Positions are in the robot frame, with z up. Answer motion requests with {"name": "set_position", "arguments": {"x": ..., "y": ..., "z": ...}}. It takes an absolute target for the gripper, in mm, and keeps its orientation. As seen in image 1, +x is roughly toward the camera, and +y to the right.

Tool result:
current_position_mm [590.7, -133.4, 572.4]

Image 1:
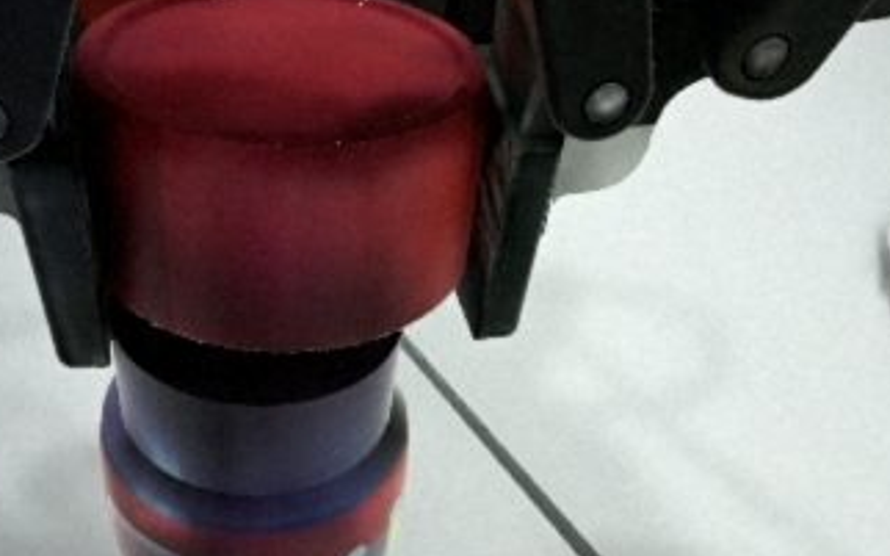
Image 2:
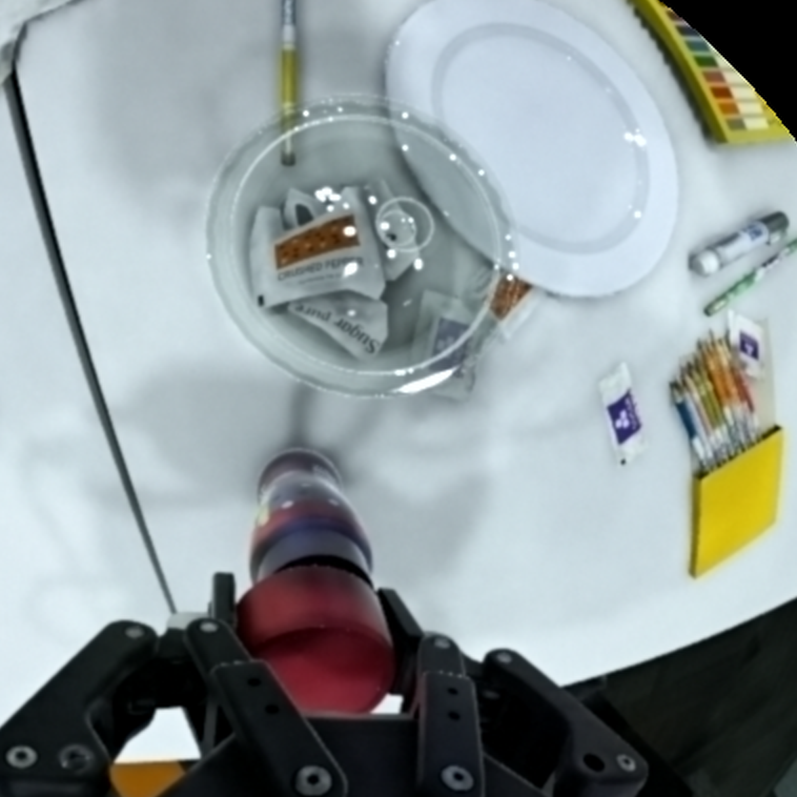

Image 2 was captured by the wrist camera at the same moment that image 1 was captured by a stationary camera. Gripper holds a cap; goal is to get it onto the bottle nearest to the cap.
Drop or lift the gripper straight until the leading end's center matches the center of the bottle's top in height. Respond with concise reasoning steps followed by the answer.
Now at [590.7, -133.4, 572.4]
Move by [0.0, 0.0, -8.5]
x: 590.7 + 0.0 = 590.7
y: -133.4 + 0.0 = -133.4
z: 572.4 - 8.5 = 563.9
Answer: {"name": "set_position", "arguments": {"x": 590.7, "y": -133.4, "z": 563.9}}
